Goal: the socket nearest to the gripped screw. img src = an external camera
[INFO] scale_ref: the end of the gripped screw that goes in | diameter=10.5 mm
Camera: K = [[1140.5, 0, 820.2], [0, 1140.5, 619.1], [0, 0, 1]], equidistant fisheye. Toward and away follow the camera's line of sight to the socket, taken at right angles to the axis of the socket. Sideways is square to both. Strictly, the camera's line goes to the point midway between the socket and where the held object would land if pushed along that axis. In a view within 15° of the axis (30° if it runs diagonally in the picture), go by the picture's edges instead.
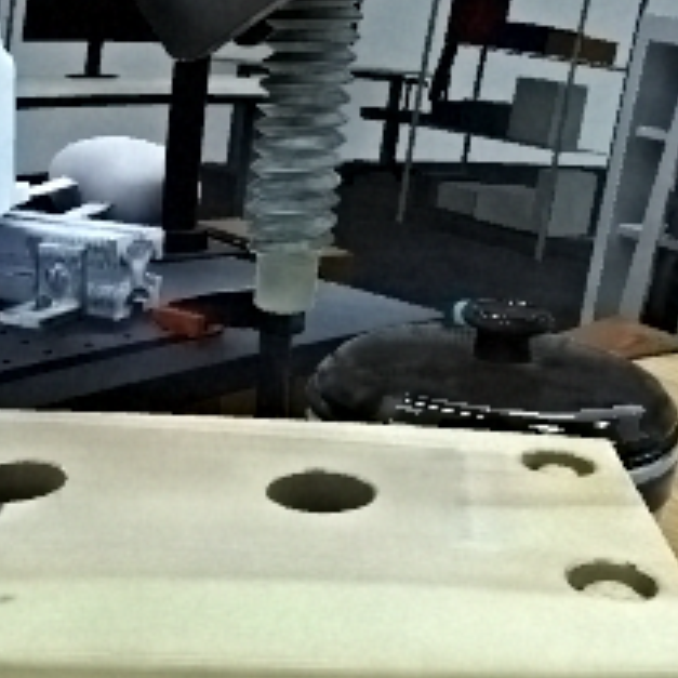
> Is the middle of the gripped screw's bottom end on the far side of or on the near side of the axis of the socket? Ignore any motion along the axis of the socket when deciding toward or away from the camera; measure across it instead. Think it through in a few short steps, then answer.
Bottom at [284, 306], socket at [320, 489]
Gap along the axis ≈ 22.2 mm
Pushed straight in, it lands at [274, 478]
Its miss has a component of 9.9 px to the far side
Scale that way ≈ 2.99 px/mm
Offset = 9.9 / 2.99 = 3.3 mm
So: far side

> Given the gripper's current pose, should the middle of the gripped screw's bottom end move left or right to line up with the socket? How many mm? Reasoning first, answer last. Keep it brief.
Bottom at [284, 306], socket at [320, 489]
Gap along the axis ≈ 22.2 mm
Pushed straight in, it lands at [274, 478]
Its miss has a component of 47.1 px left
Scale that way ≈ 7.76 px/mm
Offset = 47.1 / 7.76 = 6.1 mm
So: right, 6.1 mm

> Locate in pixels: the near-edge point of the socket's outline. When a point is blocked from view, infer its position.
[321, 512]

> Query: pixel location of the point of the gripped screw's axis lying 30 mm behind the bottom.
[309, 55]

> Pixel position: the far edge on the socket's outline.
[320, 469]

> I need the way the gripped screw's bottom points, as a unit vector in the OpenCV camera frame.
[-0.22, 0.85, 0.47]

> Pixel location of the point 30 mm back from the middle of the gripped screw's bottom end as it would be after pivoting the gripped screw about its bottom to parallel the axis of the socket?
[314, 55]
